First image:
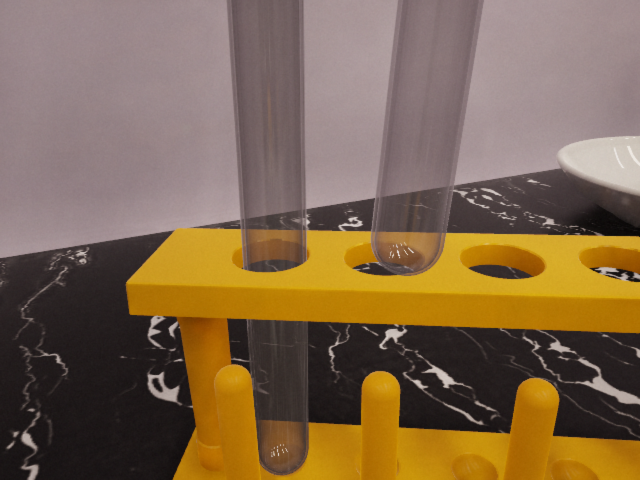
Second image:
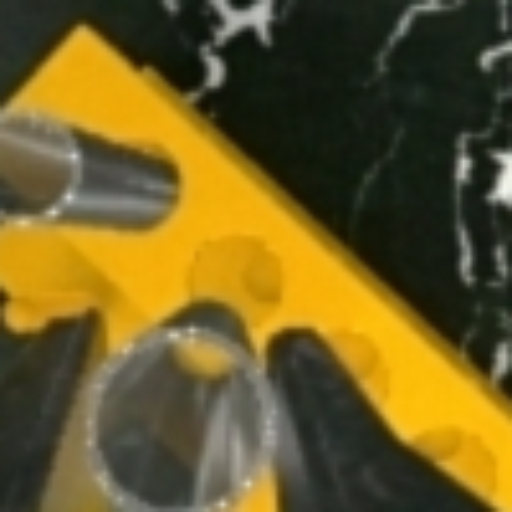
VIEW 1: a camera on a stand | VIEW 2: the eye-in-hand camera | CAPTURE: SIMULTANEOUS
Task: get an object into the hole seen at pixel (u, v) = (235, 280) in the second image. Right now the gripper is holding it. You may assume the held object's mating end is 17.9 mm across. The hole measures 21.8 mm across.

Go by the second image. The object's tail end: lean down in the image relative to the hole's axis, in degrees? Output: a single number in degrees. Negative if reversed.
0
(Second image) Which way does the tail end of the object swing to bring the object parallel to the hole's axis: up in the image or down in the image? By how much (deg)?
0°
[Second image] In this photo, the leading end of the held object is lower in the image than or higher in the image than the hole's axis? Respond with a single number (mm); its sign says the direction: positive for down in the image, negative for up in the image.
13
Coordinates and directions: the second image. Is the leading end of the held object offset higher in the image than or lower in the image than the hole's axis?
Lower
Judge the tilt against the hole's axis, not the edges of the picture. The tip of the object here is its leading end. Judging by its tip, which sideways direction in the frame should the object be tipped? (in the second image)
Right
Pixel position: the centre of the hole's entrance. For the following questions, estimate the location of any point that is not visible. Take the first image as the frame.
[383, 257]
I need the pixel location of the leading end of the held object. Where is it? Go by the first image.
[402, 273]
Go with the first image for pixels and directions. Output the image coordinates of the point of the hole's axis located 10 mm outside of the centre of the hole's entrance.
[384, 223]
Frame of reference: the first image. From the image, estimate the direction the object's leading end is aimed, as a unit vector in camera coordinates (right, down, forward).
[-0.08, 0.94, 0.32]
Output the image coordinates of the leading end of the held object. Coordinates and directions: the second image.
[208, 338]
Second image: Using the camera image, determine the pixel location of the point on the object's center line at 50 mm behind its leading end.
[204, 350]
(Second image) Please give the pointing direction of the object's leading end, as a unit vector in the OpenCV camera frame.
[-0.02, 0.05, 1.00]
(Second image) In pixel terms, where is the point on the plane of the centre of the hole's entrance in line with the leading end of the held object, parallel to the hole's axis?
[209, 337]
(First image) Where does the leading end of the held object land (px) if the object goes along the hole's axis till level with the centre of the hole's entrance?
[402, 280]
